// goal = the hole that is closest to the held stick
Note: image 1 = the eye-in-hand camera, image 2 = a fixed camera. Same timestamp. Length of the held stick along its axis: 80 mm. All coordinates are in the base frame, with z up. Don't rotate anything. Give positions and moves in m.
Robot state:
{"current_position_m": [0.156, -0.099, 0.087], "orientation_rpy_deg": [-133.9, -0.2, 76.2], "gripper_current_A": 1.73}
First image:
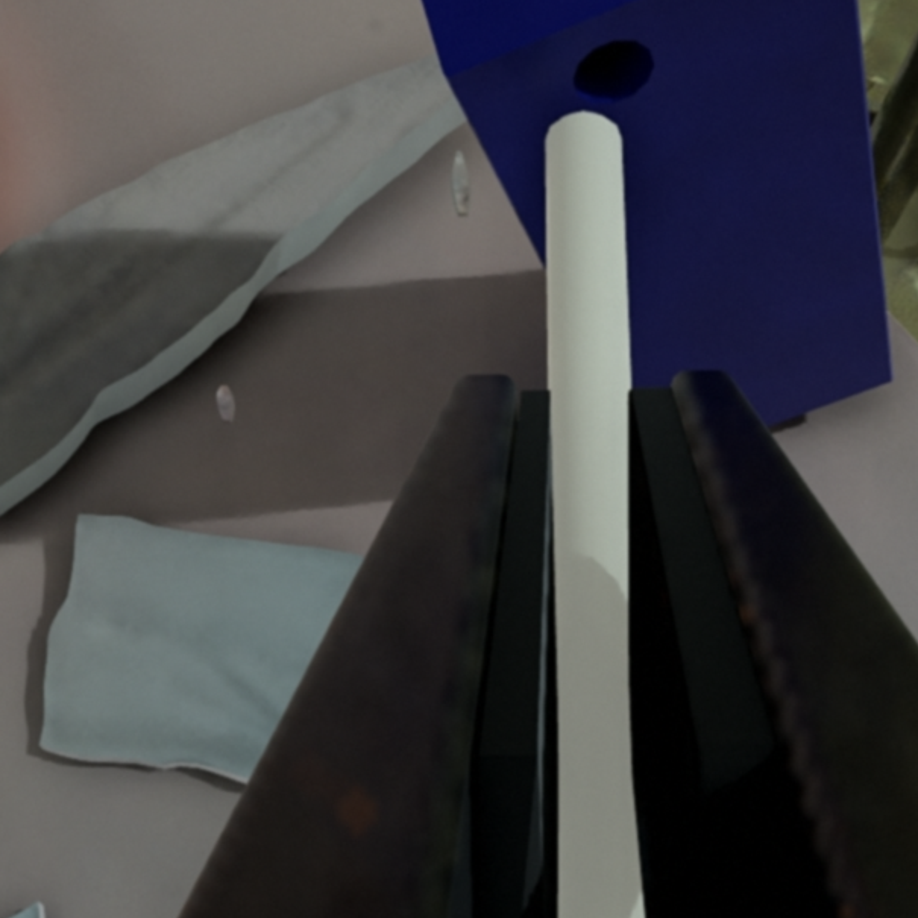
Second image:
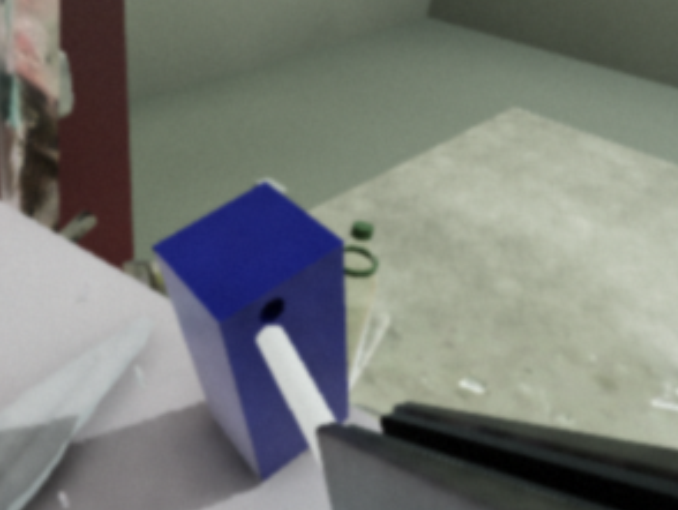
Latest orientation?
[-133.9, -0.2, 76.2]

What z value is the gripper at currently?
0.087
